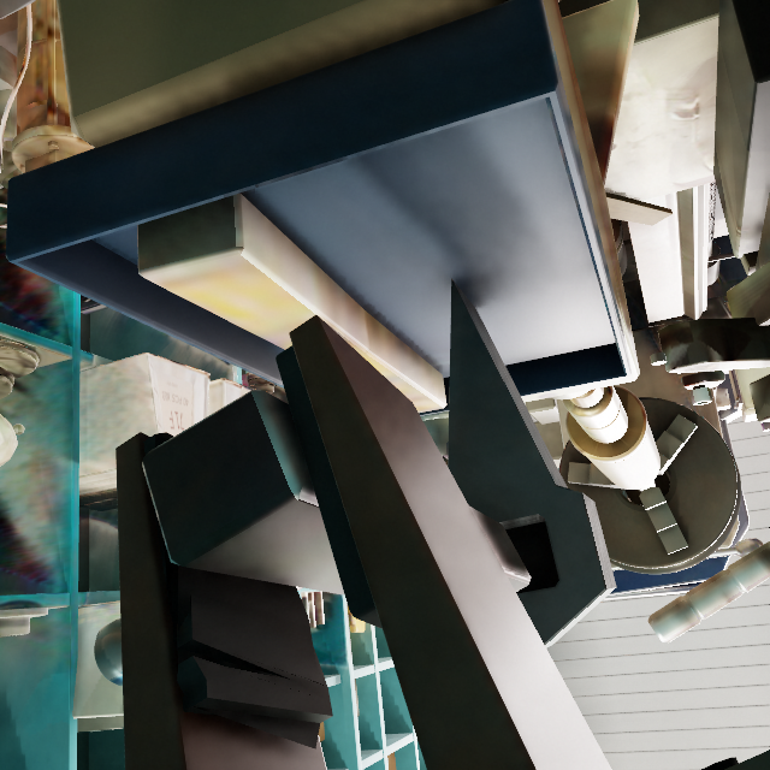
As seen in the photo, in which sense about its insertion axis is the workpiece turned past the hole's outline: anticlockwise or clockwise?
anticlockwise
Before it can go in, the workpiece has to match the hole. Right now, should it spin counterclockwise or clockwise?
clockwise
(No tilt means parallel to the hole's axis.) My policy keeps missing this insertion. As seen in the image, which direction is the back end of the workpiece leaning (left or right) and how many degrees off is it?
Left, 4 degrees
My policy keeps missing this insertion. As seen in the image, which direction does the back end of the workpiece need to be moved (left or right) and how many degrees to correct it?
Right, 4 degrees
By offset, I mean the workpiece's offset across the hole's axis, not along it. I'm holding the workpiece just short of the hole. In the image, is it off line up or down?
down
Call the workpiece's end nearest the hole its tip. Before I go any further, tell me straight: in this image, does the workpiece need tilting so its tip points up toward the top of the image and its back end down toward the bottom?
Yes
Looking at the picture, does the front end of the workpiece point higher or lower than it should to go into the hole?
lower
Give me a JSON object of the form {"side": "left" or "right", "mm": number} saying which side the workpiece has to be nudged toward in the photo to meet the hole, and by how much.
{"side": "right", "mm": 4.6}
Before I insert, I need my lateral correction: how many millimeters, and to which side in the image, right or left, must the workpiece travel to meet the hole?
4.6 mm, right
